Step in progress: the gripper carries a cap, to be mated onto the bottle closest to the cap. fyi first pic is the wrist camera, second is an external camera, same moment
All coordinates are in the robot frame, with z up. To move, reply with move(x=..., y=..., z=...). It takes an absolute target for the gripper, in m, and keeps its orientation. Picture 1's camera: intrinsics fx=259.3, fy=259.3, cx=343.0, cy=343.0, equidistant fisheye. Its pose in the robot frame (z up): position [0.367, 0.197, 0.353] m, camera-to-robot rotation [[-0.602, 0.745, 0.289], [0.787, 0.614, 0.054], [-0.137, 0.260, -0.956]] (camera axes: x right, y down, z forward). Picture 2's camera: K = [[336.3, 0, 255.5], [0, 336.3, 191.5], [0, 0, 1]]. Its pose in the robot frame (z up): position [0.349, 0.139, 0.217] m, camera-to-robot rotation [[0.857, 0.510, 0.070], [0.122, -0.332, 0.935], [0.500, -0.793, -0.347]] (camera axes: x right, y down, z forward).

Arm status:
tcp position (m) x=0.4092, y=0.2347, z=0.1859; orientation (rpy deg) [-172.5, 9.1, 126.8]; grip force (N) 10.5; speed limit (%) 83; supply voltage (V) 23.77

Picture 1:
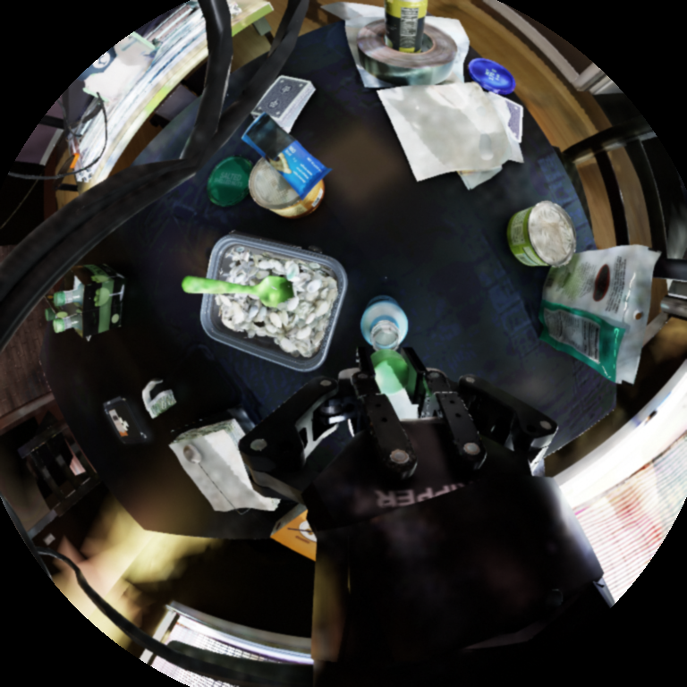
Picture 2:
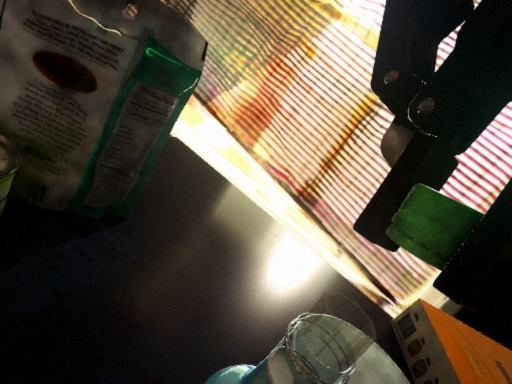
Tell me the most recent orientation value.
[-172.5, 9.1, 126.8]

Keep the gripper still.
move(x=0.4092, y=0.2347, z=0.1859)

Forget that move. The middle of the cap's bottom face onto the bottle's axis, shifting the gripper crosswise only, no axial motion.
move(x=0.4020, y=0.2302, z=0.1859)
